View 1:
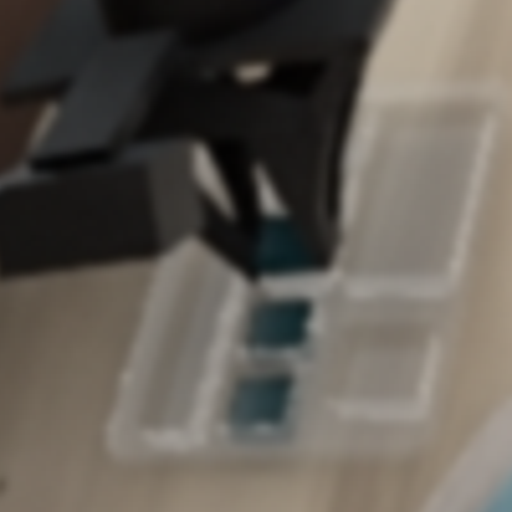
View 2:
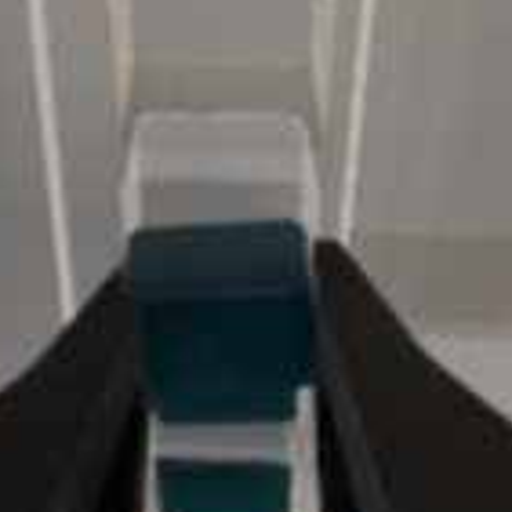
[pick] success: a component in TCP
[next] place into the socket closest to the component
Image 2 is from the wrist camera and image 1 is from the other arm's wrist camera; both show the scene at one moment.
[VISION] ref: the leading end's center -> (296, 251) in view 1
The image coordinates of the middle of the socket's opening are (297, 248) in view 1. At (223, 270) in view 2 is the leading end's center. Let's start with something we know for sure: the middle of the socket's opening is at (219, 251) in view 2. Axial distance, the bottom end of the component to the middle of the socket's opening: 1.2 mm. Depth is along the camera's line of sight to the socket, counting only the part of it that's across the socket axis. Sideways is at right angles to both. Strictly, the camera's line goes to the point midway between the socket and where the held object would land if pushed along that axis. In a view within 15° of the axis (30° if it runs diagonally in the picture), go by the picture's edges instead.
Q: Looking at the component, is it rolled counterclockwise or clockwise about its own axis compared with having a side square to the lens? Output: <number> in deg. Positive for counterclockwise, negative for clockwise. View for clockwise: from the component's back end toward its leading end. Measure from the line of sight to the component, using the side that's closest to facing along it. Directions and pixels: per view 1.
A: -25
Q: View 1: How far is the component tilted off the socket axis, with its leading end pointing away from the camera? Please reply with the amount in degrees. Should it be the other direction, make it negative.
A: 2
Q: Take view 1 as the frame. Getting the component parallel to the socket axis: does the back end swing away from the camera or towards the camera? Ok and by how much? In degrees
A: away, 2°
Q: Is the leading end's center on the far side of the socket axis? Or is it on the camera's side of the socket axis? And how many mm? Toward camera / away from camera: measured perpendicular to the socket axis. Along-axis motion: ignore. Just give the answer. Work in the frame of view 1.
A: camera's side, 2.0 mm
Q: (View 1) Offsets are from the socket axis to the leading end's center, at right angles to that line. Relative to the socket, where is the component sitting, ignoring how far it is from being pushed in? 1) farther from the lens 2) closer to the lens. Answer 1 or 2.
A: 2
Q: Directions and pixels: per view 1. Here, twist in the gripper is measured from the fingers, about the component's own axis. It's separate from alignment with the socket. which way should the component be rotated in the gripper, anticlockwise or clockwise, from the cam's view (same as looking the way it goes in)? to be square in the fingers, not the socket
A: clockwise
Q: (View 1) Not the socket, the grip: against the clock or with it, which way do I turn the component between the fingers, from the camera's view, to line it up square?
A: with
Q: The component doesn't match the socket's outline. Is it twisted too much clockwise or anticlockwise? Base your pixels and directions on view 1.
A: anticlockwise
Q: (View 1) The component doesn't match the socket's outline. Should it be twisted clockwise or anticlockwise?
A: clockwise
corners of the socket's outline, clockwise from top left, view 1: (272, 222), (338, 219), (322, 276), (255, 278)
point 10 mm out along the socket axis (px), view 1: (288, 229)
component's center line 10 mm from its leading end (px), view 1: (287, 233)
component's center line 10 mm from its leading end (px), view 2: (224, 346)
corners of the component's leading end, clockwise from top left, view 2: (124, 219), (305, 209), (317, 318), (150, 325)
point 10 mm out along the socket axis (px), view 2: (219, 323)
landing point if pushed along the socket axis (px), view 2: (223, 262)
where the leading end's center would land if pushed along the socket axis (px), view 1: (297, 253)
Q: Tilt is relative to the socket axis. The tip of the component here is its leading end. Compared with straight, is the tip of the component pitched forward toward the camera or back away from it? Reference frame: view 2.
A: The tip is pitched forward toward the camera.
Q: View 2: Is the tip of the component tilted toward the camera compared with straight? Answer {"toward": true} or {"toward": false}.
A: {"toward": true}
